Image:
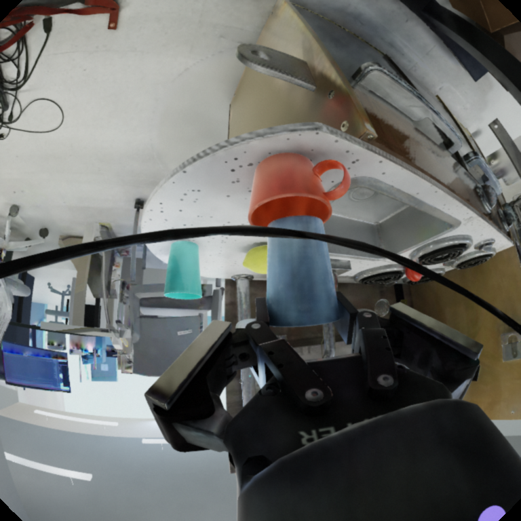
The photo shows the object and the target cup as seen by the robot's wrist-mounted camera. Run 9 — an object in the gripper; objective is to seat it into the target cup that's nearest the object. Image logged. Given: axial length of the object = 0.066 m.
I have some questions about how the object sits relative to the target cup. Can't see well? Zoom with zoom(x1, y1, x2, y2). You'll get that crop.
zoom(190, 170, 390, 370)
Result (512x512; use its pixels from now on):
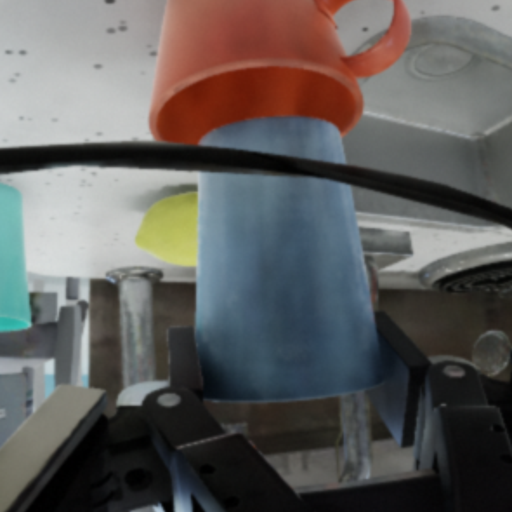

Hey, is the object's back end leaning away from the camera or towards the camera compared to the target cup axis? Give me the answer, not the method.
Away

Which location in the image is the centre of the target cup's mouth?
(257, 121)

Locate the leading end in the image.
(268, 137)

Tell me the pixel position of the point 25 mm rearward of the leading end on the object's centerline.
(277, 230)

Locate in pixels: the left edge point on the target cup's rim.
(158, 133)

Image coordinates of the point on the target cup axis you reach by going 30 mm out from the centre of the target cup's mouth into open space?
(268, 227)

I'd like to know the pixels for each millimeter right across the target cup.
3.7

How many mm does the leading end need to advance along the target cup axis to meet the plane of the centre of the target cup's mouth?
5 mm

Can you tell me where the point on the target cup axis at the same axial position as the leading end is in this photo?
(259, 138)

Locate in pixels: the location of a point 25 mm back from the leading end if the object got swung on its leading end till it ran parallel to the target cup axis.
(278, 226)

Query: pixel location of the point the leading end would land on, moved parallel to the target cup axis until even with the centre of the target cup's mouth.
(266, 121)
